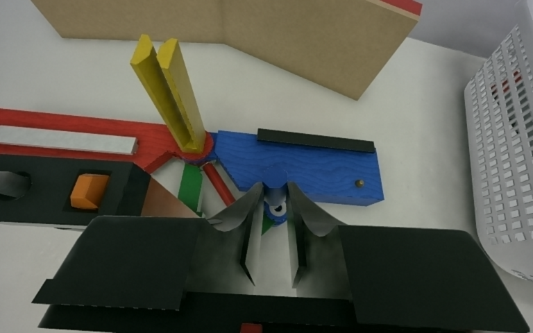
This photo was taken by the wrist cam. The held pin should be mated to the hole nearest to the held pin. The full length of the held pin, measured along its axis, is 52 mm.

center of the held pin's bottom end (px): (274, 207)
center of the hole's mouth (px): (278, 207)
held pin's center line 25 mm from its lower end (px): (274, 194)
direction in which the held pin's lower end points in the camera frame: [0.03, 0.54, 0.84]

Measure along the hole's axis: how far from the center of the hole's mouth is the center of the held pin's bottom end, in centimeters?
Unclear when looking along the axis: roughly 0.90 to 2.90 cm. A side view would settle it.
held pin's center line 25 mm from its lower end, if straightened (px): (279, 200)
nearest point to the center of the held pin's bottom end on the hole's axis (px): (280, 204)
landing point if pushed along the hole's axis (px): (273, 209)

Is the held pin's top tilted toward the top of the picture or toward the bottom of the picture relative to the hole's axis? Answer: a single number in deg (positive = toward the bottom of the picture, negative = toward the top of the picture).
-10

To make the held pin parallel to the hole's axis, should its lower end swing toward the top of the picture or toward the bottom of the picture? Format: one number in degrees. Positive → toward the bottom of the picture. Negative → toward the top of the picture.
-10

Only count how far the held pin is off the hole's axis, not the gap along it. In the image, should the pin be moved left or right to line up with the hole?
Right

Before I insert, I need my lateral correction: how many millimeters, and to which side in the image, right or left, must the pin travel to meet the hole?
4.7 mm, right

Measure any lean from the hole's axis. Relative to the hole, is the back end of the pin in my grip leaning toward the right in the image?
No
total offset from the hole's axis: 0.53 cm
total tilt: 13°
